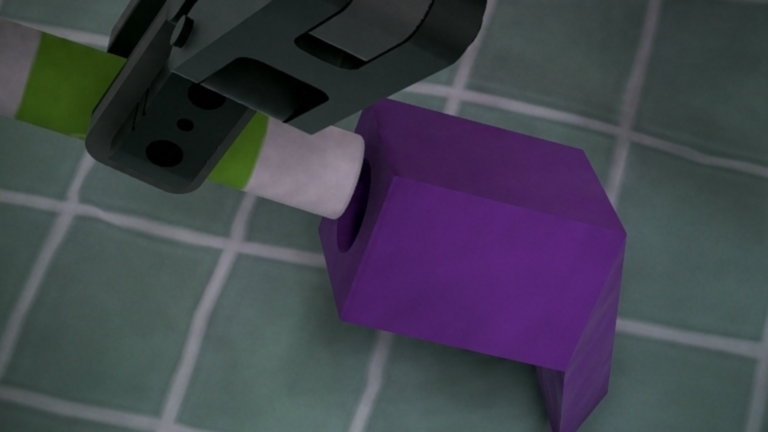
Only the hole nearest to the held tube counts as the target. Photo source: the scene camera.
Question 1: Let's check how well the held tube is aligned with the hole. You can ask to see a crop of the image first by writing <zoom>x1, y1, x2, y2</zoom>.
<zoom>170, 60, 430, 320</zoom>
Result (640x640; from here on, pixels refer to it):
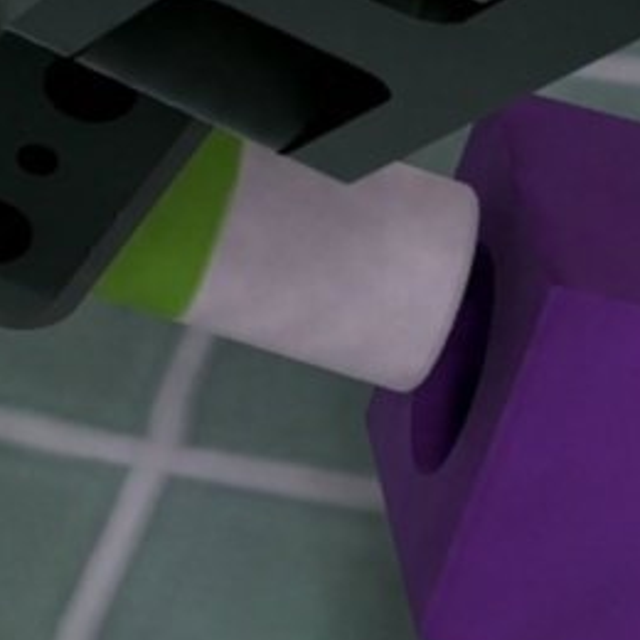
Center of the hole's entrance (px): [451, 358]
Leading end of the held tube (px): [443, 291]
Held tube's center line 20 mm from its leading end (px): [191, 210]
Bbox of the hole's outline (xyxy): [410, 241, 494, 475]
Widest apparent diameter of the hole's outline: 240 px
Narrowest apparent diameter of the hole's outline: 64 px
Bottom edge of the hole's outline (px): [422, 475]
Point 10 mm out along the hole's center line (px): [327, 327]
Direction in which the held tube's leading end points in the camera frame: [0.93, 0.29, 0.23]
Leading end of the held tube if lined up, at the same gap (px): [414, 349]
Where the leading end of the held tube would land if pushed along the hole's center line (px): [481, 300]
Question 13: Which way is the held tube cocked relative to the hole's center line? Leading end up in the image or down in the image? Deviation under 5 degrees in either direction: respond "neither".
neither
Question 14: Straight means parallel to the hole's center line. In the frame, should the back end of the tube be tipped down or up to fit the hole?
down
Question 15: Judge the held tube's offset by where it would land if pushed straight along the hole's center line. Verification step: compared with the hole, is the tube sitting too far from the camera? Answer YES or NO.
NO
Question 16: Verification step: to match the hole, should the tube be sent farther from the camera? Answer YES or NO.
YES
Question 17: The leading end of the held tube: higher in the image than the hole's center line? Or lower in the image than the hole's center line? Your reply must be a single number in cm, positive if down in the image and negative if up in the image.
-0.5
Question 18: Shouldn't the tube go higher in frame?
No
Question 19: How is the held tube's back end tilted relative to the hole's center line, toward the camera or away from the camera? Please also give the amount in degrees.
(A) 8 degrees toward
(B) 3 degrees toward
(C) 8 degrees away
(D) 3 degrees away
D
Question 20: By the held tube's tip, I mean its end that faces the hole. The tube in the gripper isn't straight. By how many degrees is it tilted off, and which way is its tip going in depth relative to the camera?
3°, tip toward the camera
